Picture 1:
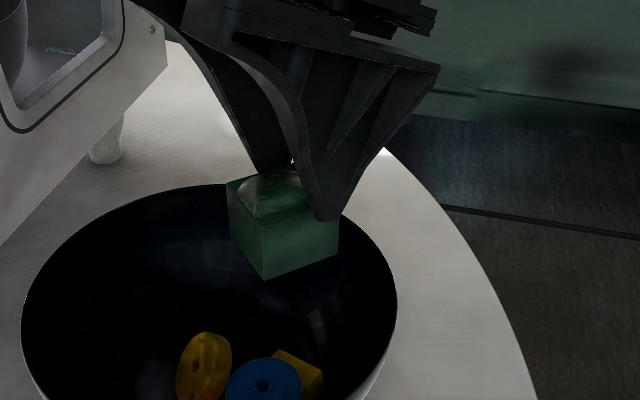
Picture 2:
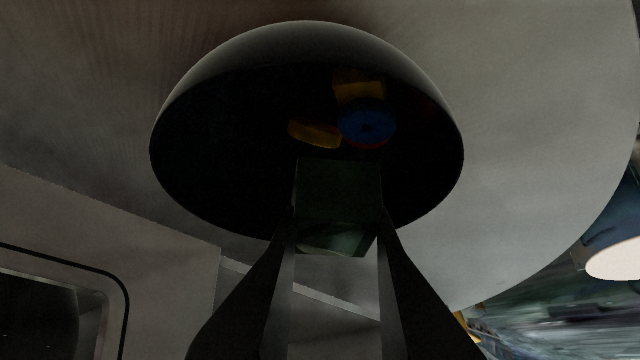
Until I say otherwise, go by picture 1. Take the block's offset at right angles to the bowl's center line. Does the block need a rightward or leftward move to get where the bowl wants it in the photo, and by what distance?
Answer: Leftward, 32.4 mm
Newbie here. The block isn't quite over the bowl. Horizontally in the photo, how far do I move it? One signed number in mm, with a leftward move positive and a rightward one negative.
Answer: +32.4 mm
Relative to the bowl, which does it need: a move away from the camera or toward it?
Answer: toward
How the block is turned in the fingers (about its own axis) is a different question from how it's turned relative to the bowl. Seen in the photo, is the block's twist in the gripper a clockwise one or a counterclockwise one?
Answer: It's a clockwise twist.
